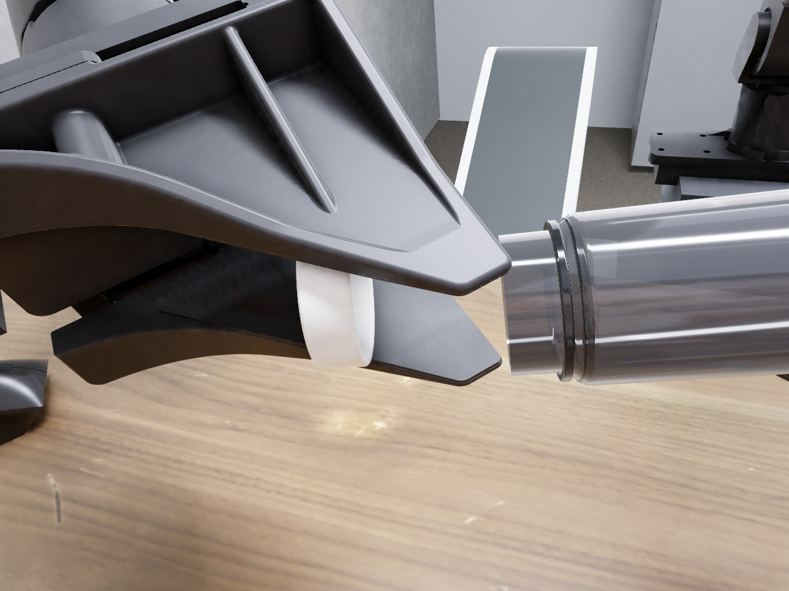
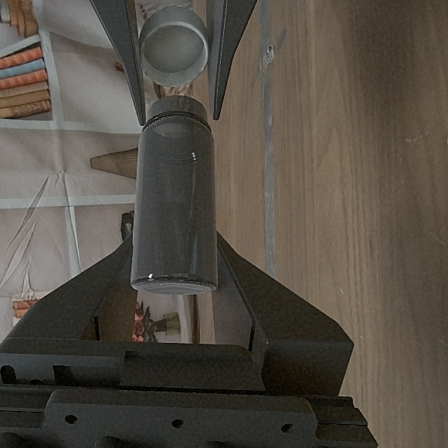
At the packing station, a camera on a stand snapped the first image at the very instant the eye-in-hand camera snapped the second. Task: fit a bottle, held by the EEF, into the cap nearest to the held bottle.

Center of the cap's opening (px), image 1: (363, 288)
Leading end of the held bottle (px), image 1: (504, 305)
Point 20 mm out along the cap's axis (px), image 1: (450, 281)
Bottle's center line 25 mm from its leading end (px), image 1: (626, 294)
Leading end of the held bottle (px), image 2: (176, 118)
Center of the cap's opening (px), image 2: (174, 58)
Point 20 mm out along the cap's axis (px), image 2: (176, 88)
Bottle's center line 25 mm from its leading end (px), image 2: (176, 162)
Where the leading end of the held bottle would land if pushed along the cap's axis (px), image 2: (173, 72)
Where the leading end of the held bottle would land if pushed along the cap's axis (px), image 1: (362, 316)

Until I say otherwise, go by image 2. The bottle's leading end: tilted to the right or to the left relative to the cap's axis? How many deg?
4° right

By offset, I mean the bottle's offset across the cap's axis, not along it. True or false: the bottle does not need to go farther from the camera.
True

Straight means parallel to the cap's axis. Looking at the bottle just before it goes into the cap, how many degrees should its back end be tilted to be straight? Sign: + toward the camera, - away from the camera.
+2°

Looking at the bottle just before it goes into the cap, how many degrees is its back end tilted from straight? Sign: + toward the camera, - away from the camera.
-2°

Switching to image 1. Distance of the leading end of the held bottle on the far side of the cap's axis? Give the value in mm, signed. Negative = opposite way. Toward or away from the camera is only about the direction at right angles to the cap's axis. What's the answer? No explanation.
-4.8
